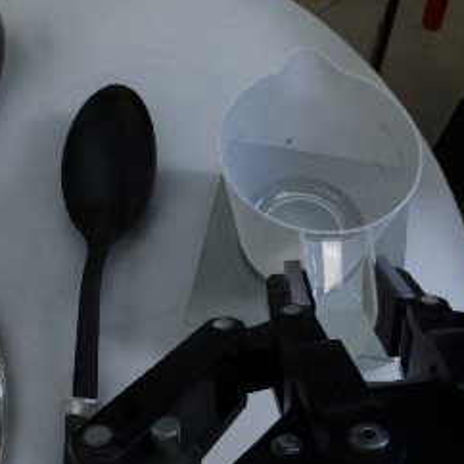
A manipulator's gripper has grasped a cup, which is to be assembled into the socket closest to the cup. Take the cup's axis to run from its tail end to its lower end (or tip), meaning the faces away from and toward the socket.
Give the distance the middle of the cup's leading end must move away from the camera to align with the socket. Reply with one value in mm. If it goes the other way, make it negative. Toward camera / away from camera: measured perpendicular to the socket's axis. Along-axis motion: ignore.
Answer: 3.7
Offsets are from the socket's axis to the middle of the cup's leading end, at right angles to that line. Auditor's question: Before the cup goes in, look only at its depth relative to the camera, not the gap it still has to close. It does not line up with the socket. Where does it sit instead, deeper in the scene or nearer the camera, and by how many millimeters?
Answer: Nearer the camera, 3.7 mm
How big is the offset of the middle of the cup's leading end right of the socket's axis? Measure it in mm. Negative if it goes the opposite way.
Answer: -0.3
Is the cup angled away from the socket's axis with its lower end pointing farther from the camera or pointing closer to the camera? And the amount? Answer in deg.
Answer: Closer, 5 deg
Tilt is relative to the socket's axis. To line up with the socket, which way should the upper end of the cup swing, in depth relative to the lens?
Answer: Toward the lens
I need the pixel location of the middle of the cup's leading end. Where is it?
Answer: [301, 234]
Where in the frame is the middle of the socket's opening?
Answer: [302, 234]
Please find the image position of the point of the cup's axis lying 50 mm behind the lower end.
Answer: [312, 186]
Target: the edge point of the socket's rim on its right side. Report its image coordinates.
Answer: [366, 247]
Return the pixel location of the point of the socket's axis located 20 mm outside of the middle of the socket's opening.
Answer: [305, 220]
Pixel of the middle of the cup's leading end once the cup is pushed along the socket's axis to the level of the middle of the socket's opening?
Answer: [300, 240]
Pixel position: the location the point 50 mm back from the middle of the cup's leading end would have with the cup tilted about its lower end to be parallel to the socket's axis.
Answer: [310, 194]
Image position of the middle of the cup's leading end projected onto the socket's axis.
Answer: [303, 228]
